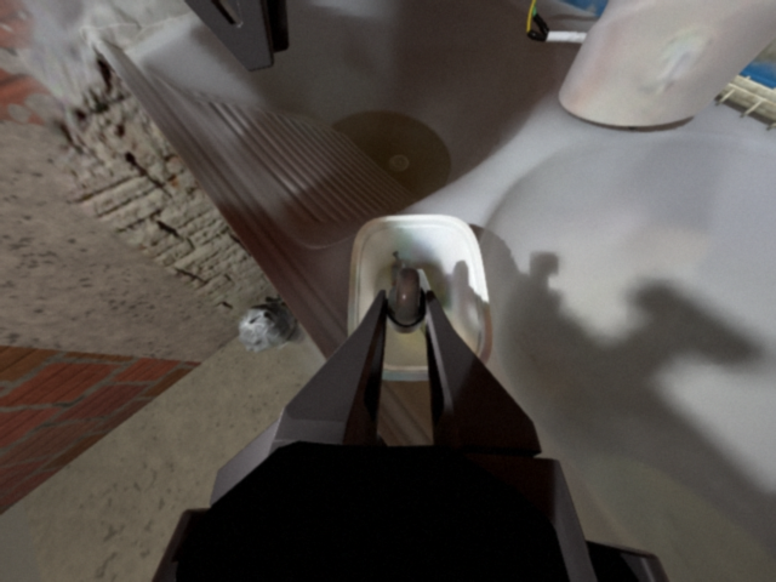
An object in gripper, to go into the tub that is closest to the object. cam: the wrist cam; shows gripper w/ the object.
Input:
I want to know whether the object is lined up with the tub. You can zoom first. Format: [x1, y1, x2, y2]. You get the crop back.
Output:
[180, 132, 630, 582]
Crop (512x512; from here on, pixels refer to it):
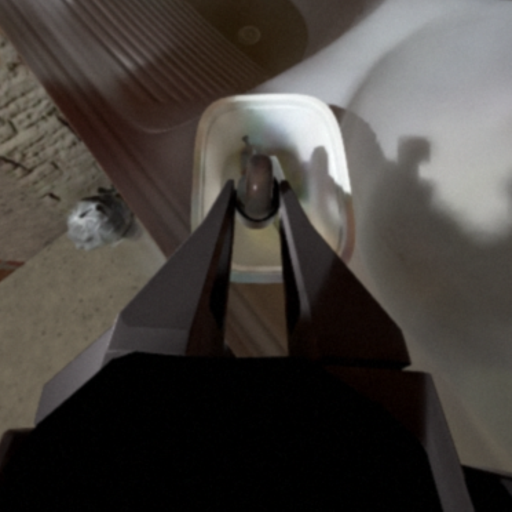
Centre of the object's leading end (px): x=256, y=208
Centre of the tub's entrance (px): x=269, y=176
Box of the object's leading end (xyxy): [234, 187, 277, 229]
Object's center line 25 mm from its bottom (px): x=257, y=195
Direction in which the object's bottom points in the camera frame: [0.04, 0.33, 0.94]
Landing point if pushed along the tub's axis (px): x=256, y=209
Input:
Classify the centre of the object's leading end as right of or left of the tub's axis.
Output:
Left
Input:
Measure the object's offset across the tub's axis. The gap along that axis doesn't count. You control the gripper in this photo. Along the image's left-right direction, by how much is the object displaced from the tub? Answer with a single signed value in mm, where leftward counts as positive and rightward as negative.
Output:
+4.3 mm
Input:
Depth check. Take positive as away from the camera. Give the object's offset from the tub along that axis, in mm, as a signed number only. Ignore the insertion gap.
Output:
-20.9
